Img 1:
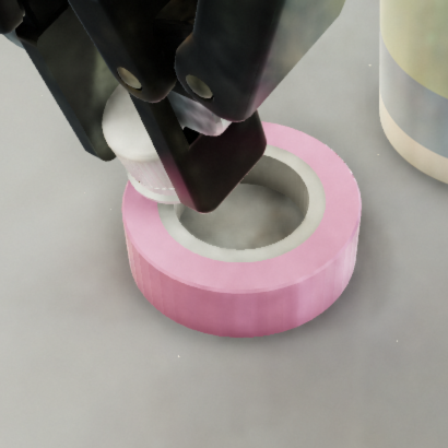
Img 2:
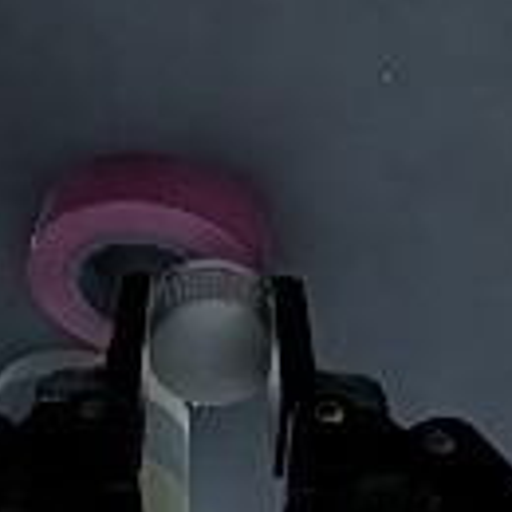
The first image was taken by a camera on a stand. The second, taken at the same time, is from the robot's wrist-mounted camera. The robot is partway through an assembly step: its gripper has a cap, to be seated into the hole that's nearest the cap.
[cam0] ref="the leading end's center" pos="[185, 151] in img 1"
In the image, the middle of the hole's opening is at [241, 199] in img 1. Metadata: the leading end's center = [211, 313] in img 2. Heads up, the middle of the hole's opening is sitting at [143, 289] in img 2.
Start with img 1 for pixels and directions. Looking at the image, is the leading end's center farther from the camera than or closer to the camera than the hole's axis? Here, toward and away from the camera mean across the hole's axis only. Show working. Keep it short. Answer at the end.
Img 1: leading end at [185, 151], hole at [241, 199]
Img 2: leading end at [211, 313], hole at [143, 289]
Let g be the gap along the axis, d the offset away from img 1's camera, and s the offset to the right in img 1
s ≈ -11.6 mm
In img 1 it looks 10.7 mm out along the axis: 0.7 g + 0.71 d + 0.03 s = 10.7
In img 2 it looks 15.2 mm across the axis (right is positive): 0.8 d - 0.6 s = 15.2
Solving: g = 5.3 mm, d = 10.3 mm
So: Farther
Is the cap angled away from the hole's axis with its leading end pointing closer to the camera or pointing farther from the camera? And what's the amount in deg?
Farther, 10°
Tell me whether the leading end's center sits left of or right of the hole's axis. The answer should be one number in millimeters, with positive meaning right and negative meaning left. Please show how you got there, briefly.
Leading end at [185, 151], hole at [241, 199]
Gap along the axis ≈ 5.2 mm
Pushed straight in, it lands at [187, 168]
Its miss has a component of 52.9 px left
Scale that way ≈ 4.56 px/mm
Offset = 52.9 / 4.56 = 11.6 mm
So: -11.6
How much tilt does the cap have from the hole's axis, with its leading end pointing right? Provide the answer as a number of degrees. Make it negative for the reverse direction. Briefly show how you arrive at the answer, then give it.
Leading end at [185, 151]
10 mm back along its center line: [168, 124]
If it were straight, that would be at [182, 115]
The difference has a component of 14.7 px left
At about 4.76 px/mm, that's 14.7 / 4.76 = 3.1 mm
Its rear end leans asin(3.1 / 10) = 18° that way, so its leading end points right
So: 18
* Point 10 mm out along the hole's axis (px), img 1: [240, 165]
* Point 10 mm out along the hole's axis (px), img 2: [135, 325]
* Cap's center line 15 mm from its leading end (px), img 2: [211, 353]
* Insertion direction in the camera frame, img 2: [0.11, -0.79, 0.61]
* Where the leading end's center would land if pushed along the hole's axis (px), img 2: [214, 294]
